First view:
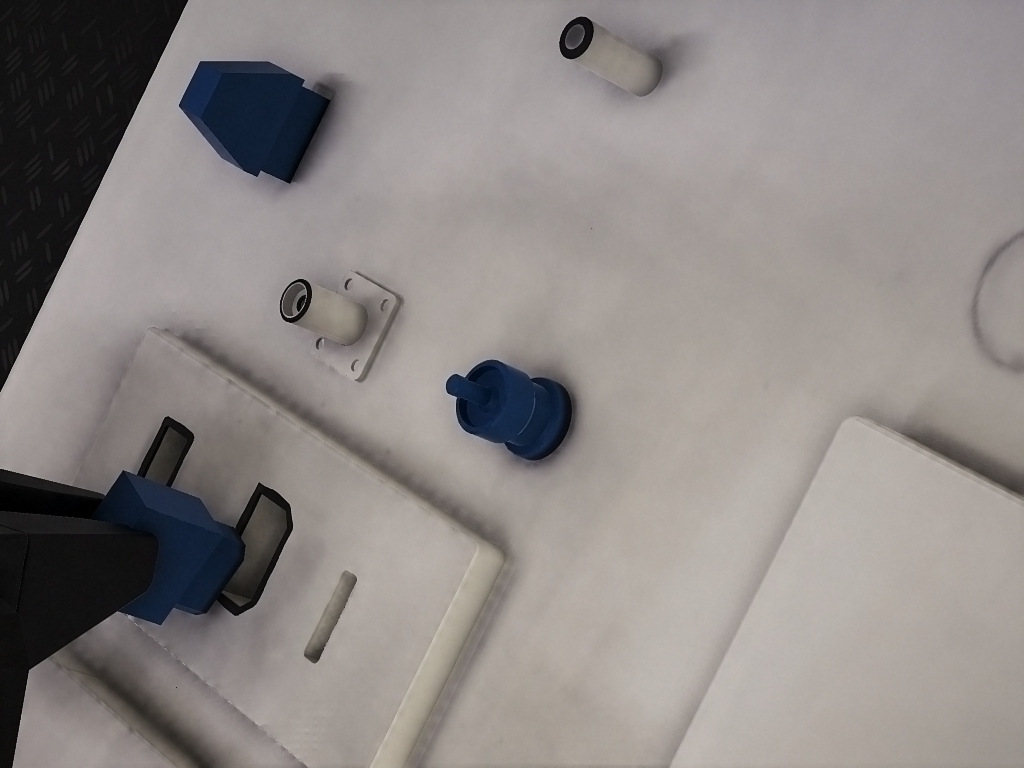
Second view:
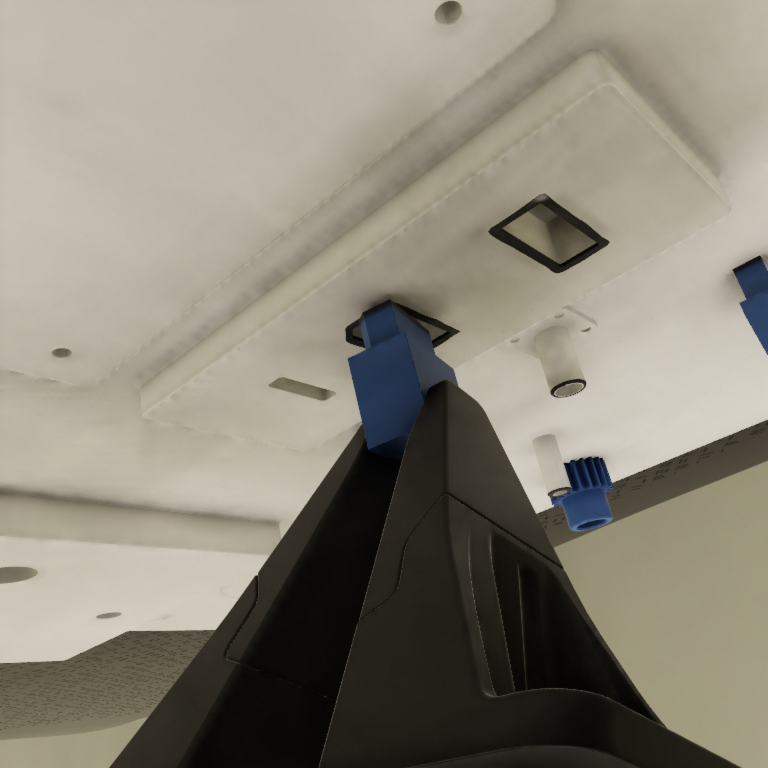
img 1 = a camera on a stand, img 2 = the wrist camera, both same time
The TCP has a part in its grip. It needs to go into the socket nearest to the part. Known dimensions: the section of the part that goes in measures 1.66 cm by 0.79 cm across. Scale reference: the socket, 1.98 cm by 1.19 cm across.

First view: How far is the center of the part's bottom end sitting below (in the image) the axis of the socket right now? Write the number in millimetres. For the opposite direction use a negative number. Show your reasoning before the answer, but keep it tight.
Leading end at [217, 574], socket at [252, 551]
Gap along the axis ≈ 2.0 mm
Pushed straight in, it lands at [225, 577]
Its miss has a component of 32.5 px down in the image
Scale that way ≈ 5.47 px/mm
Offset = 32.5 / 5.47 = 5.9 mm
Answer: +5.9

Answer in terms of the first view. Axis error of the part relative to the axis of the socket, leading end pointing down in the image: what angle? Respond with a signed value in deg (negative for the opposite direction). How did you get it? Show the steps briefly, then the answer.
Leading end at [217, 574]
10 mm back along its center line: [175, 559]
If it were straight, that would be at [175, 560]
The difference has a component of 0.9 px up in the image
At about 5.53 px/mm, that's 0.9 / 5.53 = 0.2 mm
Its rear end leans asin(0.2 / 10) = 1° that way, so its leading end points down in the image
Answer: +1

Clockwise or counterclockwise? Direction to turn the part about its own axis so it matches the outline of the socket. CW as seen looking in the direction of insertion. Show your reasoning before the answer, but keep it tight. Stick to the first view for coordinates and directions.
Across its leading end, its midline runs from [192, 609] to [241, 539]
Matched to the socket, that would run from [197, 614] to [237, 534]
So it's rolled about 14° clockwise
Answer: counterclockwise

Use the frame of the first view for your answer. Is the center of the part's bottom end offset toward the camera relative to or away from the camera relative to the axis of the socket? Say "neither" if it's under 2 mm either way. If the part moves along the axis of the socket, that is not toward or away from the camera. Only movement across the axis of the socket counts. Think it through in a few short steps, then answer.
The first view: leading end at [217, 574], socket at [252, 551]
The second view: leading end at [392, 324], socket at [398, 333]
Let g be the gap along the axis, d the offset away from the first view's camera, and s the offset downward in the first view
s ≈ 6.0 mm
In the first view it looks 4.8 mm out along the axis: 0.79 g + 0.62 d = 4.8
In the second view it looks -2.1 mm out along the axis: 0.88 g - 0.35 d - 0.33 s = -2.1
Solving: g = 2.0 mm, d = 5.3 mm
Answer: away

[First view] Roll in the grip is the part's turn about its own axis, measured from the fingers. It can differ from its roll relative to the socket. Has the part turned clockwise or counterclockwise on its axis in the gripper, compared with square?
clockwise

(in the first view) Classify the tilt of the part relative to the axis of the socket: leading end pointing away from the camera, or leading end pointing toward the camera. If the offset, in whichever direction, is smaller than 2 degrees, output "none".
none

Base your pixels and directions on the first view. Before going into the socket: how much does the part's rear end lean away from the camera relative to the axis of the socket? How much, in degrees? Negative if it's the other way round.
+1
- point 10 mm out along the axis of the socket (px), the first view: [211, 537]
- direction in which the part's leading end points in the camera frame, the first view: [0.69, 0.31, 0.65]
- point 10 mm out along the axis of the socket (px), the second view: [408, 377]
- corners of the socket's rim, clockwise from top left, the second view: [343, 335], [387, 306], [451, 332], [408, 358]
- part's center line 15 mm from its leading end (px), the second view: [410, 393]
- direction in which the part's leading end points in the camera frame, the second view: [-0.22, -0.87, 0.44]
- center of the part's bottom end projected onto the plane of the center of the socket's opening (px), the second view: [390, 315]
